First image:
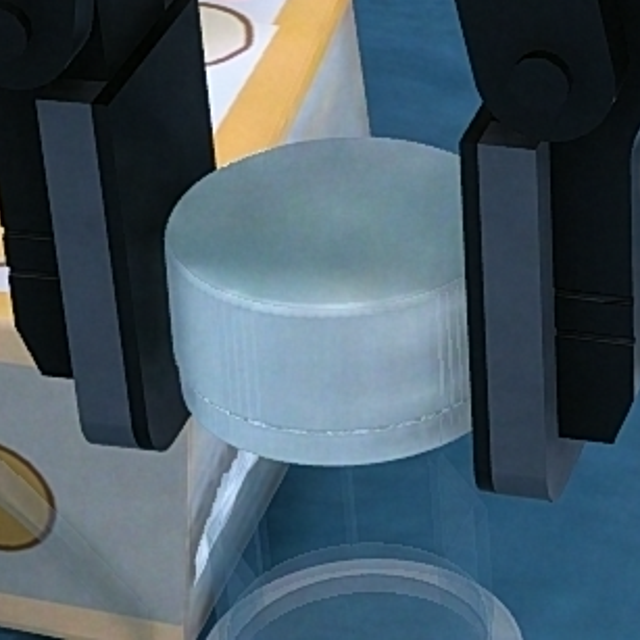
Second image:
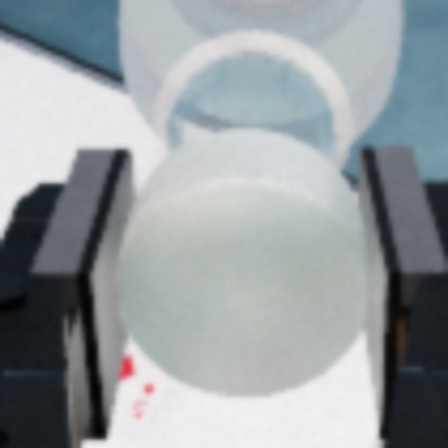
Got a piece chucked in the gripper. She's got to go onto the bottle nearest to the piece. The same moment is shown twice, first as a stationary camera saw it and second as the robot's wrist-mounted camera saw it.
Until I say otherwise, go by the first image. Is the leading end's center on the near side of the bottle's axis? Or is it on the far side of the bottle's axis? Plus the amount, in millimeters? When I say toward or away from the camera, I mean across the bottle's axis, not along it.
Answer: far side, 3.4 mm

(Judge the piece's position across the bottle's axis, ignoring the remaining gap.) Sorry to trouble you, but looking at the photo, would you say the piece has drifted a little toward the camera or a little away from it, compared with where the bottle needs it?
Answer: away

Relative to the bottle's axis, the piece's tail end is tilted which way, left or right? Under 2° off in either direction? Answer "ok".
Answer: ok

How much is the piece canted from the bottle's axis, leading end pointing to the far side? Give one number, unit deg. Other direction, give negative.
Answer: -3

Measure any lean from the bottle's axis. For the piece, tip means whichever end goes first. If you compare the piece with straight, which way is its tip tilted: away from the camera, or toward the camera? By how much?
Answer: Toward the camera, 3 degrees
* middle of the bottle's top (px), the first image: (347, 518)
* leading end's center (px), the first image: (349, 373)
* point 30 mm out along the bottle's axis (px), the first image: (322, 248)
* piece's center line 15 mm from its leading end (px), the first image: (340, 231)
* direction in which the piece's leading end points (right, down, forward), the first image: [0.02, 0.87, 0.50]
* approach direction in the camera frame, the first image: [0.03, 0.84, 0.54]
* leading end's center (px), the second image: (246, 233)
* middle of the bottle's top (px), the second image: (249, 169)
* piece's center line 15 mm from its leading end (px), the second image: (243, 290)
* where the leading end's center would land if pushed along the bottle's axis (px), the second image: (249, 193)
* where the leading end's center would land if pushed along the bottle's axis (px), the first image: (360, 494)

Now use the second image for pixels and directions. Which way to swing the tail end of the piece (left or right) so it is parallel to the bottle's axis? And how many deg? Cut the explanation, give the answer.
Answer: 0°
